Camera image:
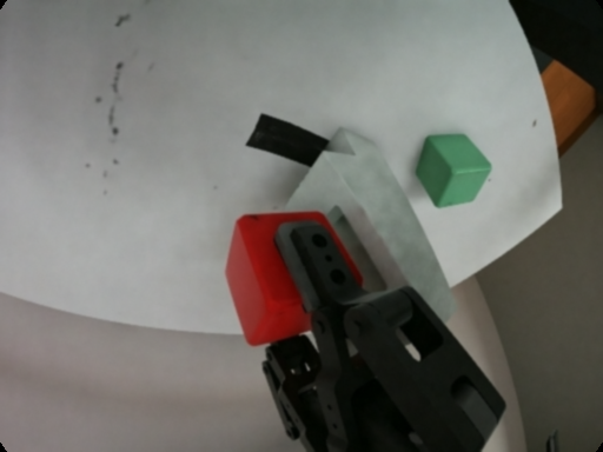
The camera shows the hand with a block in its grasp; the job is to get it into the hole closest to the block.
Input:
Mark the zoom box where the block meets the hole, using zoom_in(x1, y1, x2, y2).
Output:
zoom_in(200, 150, 440, 390)
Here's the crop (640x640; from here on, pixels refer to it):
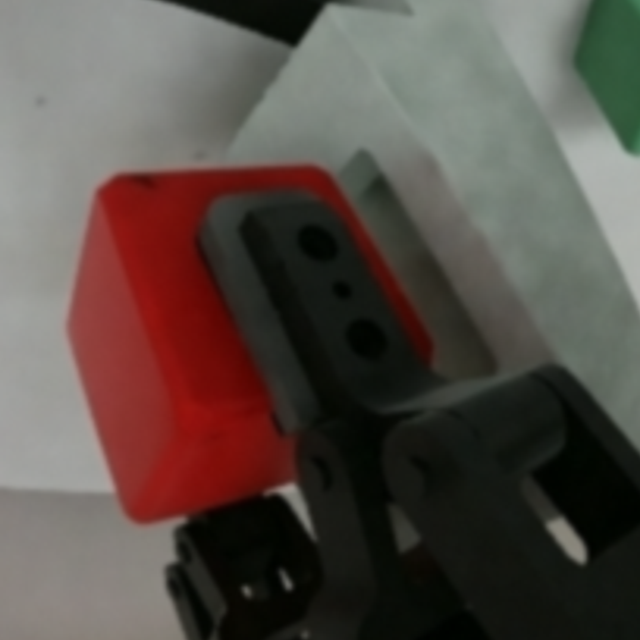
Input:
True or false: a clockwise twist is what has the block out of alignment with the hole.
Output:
False
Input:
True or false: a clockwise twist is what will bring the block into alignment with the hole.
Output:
True
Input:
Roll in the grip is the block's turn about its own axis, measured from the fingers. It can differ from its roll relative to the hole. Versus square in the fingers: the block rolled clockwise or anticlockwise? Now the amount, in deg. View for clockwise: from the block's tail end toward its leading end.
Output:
7 degrees anticlockwise
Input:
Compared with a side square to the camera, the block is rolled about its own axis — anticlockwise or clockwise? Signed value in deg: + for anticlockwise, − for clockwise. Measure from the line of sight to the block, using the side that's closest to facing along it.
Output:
28
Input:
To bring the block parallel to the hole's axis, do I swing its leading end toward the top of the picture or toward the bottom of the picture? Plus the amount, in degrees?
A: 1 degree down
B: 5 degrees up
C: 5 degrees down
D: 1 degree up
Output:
B
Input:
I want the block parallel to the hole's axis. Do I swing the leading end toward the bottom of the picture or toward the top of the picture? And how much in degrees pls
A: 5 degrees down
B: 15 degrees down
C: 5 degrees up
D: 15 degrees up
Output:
C
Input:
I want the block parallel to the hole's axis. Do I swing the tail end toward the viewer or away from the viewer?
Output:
Toward
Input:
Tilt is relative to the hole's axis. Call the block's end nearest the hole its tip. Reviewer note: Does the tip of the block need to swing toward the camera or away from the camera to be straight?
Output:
The tip needs to swing 7° away from the camera.
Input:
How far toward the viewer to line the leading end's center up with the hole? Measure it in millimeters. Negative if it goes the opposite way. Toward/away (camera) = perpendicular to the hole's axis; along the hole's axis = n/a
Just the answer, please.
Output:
-0.4
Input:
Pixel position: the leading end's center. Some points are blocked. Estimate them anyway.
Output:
[332, 324]
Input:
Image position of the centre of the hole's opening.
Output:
[354, 318]
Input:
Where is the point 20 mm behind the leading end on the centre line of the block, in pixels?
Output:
[246, 340]
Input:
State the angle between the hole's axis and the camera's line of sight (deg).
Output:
46
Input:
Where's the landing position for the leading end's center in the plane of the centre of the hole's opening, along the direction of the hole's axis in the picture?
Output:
[355, 317]
